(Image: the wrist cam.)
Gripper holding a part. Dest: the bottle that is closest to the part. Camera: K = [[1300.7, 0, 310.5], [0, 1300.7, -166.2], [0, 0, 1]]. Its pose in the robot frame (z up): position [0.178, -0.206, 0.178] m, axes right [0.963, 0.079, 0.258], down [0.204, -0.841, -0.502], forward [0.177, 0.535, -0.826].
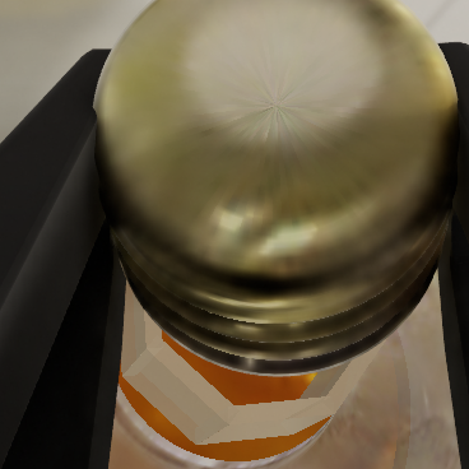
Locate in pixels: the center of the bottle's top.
(269, 283)
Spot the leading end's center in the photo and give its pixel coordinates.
(280, 201)
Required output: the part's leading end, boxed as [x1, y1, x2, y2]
[112, 52, 446, 374]
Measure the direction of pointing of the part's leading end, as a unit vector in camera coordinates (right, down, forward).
[-0.03, 0.59, 0.80]
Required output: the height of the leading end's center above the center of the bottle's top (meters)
0.0045
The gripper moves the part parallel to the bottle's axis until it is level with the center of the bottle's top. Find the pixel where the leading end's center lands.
(268, 215)
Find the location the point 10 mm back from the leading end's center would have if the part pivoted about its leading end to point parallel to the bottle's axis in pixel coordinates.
(310, 167)
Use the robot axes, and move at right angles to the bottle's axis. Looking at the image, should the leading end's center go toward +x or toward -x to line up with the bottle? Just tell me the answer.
+x
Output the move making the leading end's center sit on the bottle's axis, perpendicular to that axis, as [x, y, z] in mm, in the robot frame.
[0.6, -5.9, 0.0]
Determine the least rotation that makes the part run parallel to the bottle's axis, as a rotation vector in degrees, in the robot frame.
[4, 14, 0]
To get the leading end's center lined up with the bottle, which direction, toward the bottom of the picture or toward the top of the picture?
Down
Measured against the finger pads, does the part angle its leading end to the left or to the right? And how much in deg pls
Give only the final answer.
1° left
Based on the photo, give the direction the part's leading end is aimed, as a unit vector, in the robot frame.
[0.24, -0.07, -0.97]
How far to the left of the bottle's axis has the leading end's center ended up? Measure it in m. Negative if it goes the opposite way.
0.0002
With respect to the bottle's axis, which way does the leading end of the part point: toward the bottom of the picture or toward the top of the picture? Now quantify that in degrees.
5° down
